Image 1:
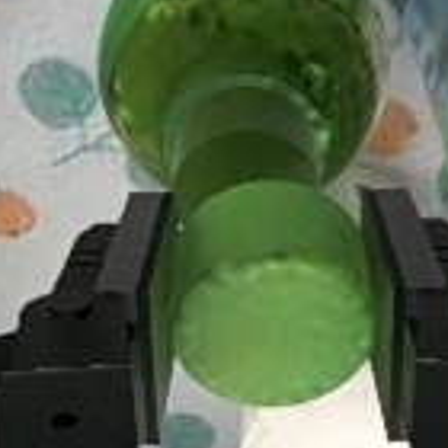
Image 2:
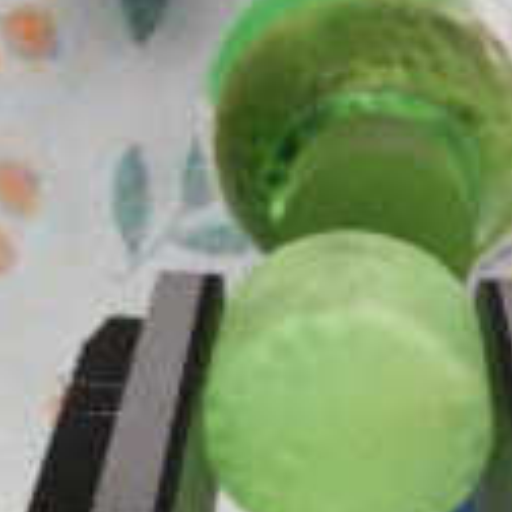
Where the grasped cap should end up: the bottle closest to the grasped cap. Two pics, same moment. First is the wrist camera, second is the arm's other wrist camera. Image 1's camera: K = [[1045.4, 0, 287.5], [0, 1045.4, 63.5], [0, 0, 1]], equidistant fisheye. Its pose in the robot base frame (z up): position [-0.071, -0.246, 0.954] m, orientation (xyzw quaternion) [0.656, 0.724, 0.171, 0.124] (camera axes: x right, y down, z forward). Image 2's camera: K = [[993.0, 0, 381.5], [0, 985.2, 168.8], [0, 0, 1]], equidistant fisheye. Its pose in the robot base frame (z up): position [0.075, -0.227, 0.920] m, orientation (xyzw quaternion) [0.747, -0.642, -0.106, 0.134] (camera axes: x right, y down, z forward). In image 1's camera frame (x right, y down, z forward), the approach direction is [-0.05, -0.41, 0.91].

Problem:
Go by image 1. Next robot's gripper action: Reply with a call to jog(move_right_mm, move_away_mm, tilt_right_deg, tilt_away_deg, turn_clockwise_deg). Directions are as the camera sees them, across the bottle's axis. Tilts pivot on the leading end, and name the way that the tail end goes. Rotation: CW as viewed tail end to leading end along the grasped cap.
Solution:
jog(-3.2, 2.7, -1, -1, 0)
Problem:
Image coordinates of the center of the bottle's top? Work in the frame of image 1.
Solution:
(246, 197)
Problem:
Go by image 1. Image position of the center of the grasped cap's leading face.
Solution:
(268, 261)
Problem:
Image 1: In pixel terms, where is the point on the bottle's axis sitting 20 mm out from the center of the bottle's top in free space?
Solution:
(248, 264)
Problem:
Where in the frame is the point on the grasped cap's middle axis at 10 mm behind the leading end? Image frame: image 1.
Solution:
(271, 302)
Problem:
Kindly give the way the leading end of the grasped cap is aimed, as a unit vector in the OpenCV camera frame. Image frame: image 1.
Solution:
[-0.06, -0.42, 0.91]
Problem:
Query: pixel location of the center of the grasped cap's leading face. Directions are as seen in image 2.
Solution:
(350, 350)
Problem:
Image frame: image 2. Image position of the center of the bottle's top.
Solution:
(377, 244)
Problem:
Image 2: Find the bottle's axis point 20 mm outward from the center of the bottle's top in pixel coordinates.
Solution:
(379, 315)
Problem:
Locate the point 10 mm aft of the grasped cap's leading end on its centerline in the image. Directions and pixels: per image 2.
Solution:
(347, 397)
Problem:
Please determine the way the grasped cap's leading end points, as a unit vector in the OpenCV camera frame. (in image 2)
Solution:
[0.00, -0.33, 0.95]
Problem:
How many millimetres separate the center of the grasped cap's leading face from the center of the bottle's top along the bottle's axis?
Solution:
23.4 mm
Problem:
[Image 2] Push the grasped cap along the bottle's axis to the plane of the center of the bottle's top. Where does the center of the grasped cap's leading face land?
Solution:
(352, 262)
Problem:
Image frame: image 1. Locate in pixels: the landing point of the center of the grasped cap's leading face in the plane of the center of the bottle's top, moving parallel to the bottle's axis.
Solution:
(264, 183)
